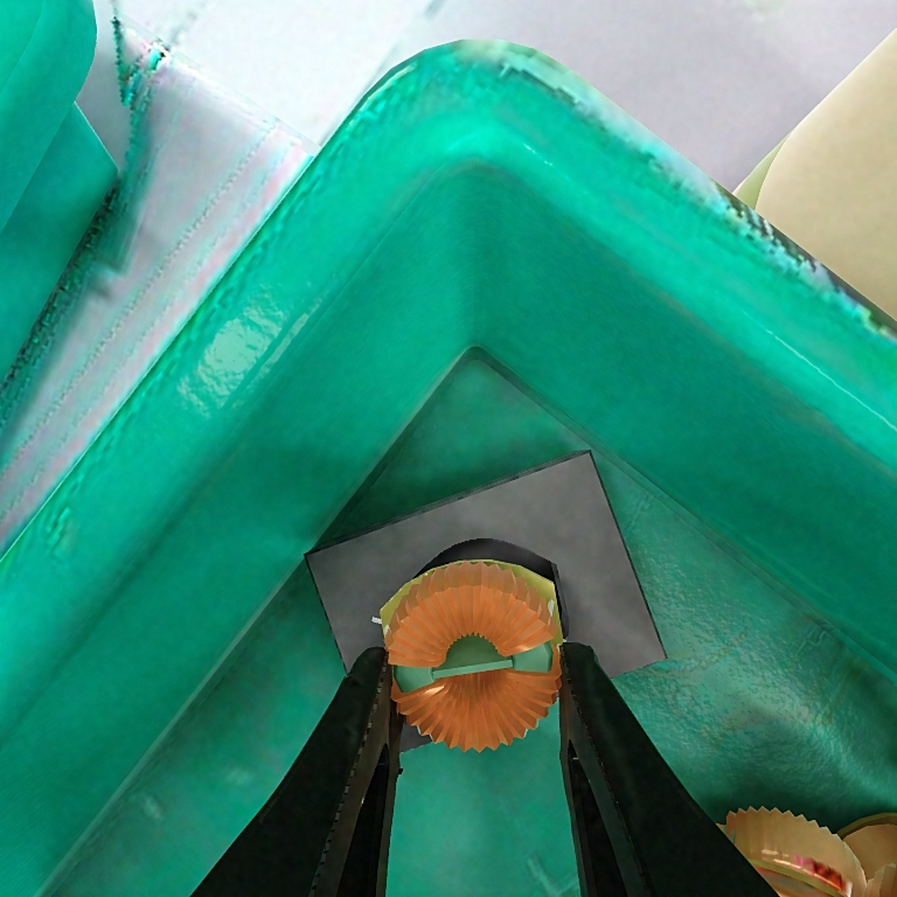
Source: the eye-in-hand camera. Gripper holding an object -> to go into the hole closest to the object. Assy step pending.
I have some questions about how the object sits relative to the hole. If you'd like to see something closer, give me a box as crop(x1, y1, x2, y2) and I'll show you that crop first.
crop(270, 420, 640, 790)
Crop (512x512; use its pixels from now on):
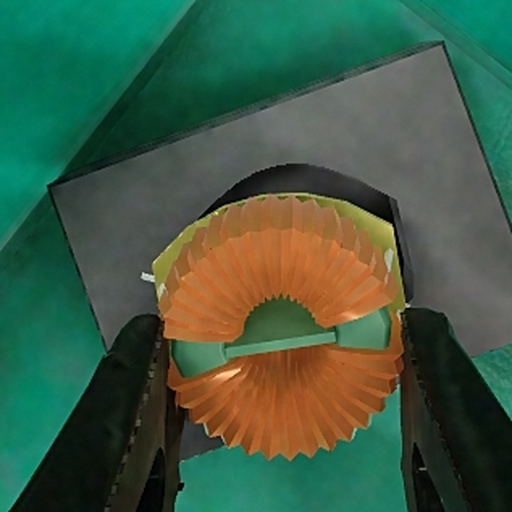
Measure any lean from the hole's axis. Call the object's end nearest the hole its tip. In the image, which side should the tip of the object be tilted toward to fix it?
Left
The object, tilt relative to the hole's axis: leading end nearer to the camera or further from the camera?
nearer
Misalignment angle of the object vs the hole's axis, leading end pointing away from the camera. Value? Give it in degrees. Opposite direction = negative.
-5
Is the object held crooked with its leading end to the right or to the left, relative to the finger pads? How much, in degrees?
0°
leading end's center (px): (278, 294)
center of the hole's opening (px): (297, 266)
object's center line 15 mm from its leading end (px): (277, 345)
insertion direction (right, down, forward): [0.02, 0.01, 1.00]
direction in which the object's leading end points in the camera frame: [0.05, -0.08, 1.00]
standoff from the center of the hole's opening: 13.2 mm
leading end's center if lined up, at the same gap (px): (301, 292)
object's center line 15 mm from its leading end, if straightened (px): (280, 334)
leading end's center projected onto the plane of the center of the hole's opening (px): (276, 267)
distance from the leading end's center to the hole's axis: 3.2 mm
